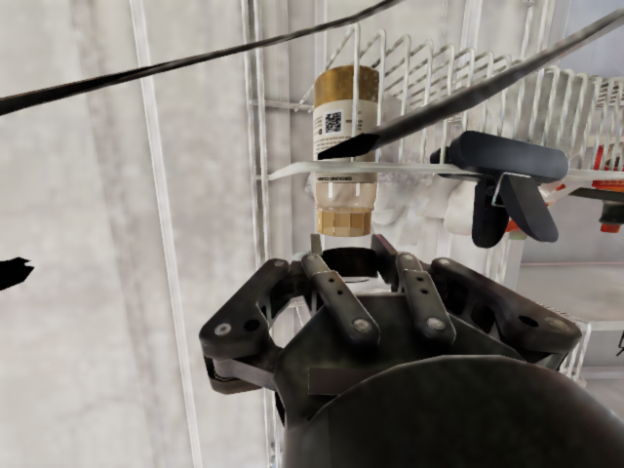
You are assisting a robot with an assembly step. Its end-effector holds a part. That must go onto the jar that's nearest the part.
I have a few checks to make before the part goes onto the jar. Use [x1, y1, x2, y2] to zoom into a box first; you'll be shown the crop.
[290, 190, 400, 300]
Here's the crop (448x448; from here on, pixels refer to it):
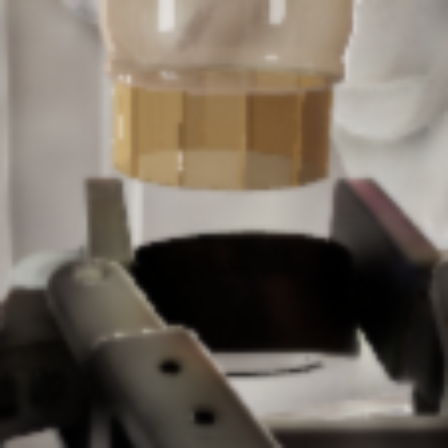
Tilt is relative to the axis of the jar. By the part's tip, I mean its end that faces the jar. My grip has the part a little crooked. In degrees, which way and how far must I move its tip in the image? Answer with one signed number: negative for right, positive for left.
-4.8°
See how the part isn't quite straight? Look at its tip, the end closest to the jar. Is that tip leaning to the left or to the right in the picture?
Left
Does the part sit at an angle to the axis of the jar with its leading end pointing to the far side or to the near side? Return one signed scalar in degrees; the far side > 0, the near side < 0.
30.4
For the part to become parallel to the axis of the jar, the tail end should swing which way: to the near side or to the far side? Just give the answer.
Far side
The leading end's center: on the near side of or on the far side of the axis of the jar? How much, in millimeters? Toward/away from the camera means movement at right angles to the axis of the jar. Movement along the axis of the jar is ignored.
Hard to tell from this view: probably between 0 mm and 16 mm to the far side. A closer look or another angle would help.
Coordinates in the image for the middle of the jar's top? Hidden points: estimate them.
(220, 167)
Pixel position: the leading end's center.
(230, 261)
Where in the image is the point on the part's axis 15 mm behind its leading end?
(234, 341)
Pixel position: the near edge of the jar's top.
(218, 191)
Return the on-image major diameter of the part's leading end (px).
237 px
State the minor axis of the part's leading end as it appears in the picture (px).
54 px
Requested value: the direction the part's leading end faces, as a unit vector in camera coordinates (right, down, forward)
[0.00, -0.95, 0.32]
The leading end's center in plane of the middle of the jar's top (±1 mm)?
No
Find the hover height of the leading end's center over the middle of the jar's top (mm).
19 mm
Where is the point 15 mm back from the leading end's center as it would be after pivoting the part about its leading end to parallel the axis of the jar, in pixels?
(227, 336)
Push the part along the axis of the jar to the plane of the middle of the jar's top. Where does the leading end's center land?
(233, 164)
